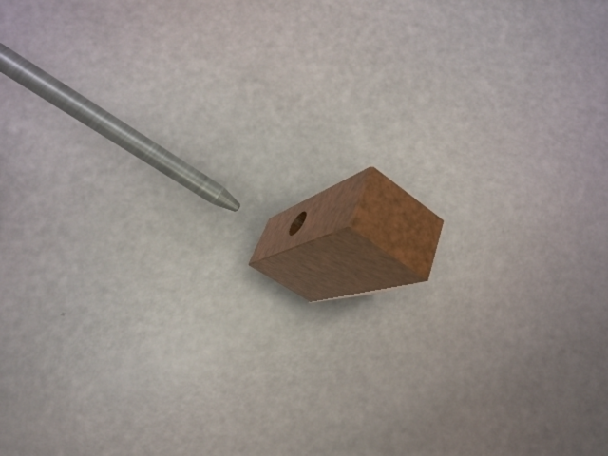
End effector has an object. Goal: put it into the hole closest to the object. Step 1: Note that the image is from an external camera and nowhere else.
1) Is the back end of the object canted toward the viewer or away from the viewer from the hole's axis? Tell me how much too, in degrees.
0°
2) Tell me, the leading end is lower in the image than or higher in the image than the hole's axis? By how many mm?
5.8 mm lower
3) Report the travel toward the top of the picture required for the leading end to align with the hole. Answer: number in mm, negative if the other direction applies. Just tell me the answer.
5.8
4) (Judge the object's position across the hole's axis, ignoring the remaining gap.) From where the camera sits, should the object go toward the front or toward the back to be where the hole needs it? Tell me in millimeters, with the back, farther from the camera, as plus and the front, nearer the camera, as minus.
-2.6 mm
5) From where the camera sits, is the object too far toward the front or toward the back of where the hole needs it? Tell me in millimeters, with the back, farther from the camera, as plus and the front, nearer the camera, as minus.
+2.6 mm
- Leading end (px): (238, 208)
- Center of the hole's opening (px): (297, 223)
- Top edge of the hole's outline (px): (305, 211)
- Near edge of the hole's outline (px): (302, 225)
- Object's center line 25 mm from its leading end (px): (162, 160)
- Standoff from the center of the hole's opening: 17.1 mm
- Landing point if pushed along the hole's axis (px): (284, 237)
